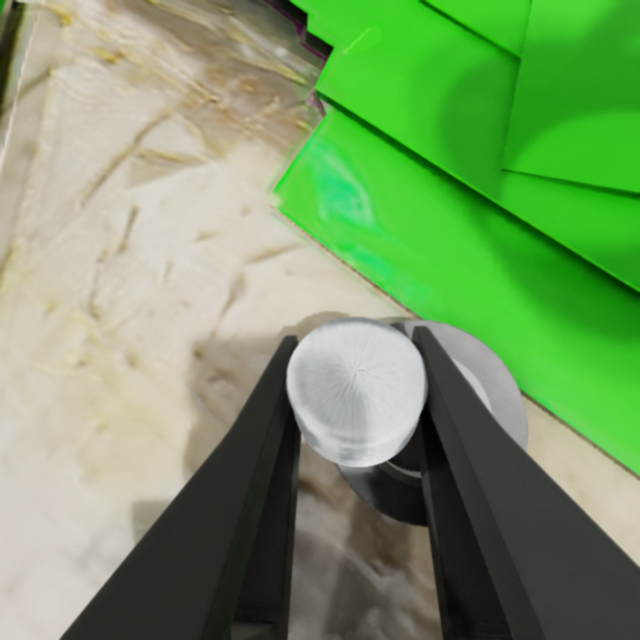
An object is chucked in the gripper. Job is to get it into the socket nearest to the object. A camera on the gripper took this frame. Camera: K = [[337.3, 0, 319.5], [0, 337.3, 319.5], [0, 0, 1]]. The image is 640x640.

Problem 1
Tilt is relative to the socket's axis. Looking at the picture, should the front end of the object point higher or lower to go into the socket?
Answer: higher
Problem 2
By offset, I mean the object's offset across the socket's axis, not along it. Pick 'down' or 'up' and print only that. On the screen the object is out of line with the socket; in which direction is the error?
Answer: up
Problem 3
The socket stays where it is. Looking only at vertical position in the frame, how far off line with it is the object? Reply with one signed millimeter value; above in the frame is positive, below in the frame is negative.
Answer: +3.4 mm
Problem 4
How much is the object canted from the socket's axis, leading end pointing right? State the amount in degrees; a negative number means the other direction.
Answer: 1
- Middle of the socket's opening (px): (423, 415)
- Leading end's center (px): (355, 401)
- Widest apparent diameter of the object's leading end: 124 px
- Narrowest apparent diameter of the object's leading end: 118 px
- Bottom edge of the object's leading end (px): (357, 467)
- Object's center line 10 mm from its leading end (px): (355, 385)
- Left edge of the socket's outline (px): (364, 415)
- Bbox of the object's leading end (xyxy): [295, 348, 418, 467]
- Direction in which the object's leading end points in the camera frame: [0.09, 0.57, 0.82]
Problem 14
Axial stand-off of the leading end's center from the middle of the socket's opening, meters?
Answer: Unclear from nearly end-on: probably 0.0020 to 0.0130 m. A look from the side would help.
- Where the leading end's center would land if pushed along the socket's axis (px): (354, 402)
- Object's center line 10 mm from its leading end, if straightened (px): (356, 400)
